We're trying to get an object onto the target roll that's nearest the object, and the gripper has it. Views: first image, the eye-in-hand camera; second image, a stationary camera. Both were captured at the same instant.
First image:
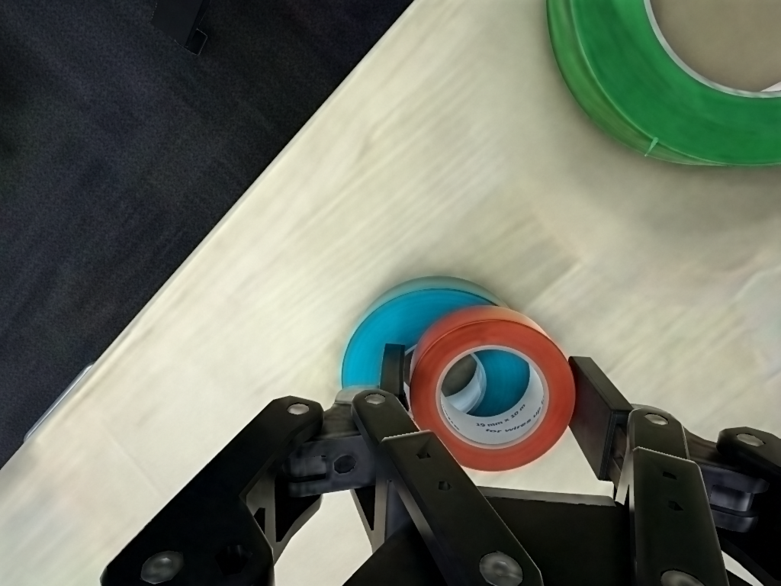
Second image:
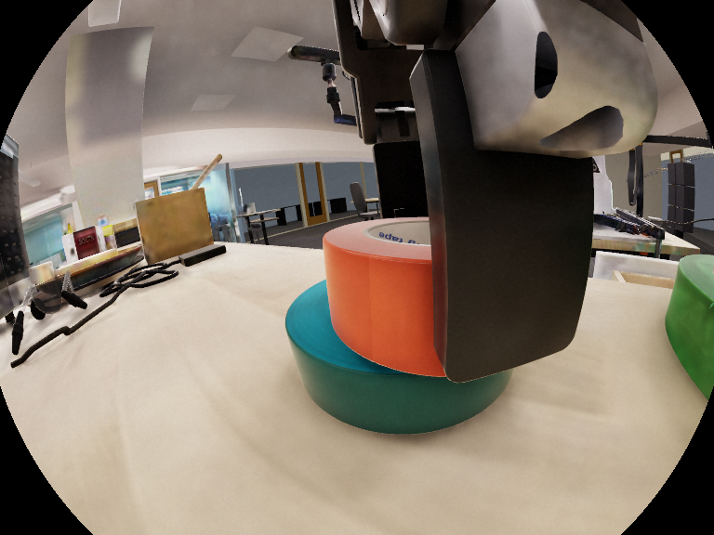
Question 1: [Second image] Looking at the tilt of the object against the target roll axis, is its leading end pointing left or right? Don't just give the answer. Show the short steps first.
Leading end at [437, 307]
10 mm back along its center line: [439, 269]
If it were straight, that would be at [436, 269]
The difference has a component of 2.6 px right
At about 4.15 px/mm, that's 2.6 / 4.15 = 0.6 mm
Its rear end leans asin(0.6 / 10) = 3° that way, so its leading end points left
=> Left
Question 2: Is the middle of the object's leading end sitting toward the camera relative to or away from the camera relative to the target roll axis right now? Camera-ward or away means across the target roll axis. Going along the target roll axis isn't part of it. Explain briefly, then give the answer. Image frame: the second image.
The second image: leading end at [437, 307], target roll at [404, 294]
The first image: leading end at [483, 374], target roll at [438, 383]
Let g be the gap along the axis, d the offset away from the second image's camera, and s the offset to the right in the second image
s ≈ 9.1 mm
In the second image it looks -4.0 mm out along the axis: 0.92 g + 0.4 d - 0.02 s = -4.0
In the first image it looks 16.2 mm across the axis (right is positive): -0.94 d + 0.34 s = 16.2
Solving: g = 1.9 mm, d = -13.9 mm
=> Toward
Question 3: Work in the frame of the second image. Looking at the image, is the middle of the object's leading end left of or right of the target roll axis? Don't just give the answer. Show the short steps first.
Leading end at [437, 307], target roll at [404, 294]
Gap along the axis ≈ 1.9 mm
Pushed straight on, it lands at [437, 314]
Its miss has a component of 32.4 px right
Scale that way ≈ 3.56 px/mm
Offset = 32.4 / 3.56 = 9.1 mm
=> Right
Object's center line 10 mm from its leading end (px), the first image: [487, 385]
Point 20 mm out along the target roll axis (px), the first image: [440, 411]
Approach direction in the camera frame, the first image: [0.07, -0.27, 0.96]
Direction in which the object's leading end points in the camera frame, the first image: [0.06, -0.21, 0.98]
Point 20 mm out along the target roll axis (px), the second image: [399, 228]
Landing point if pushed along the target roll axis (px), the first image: [482, 372]
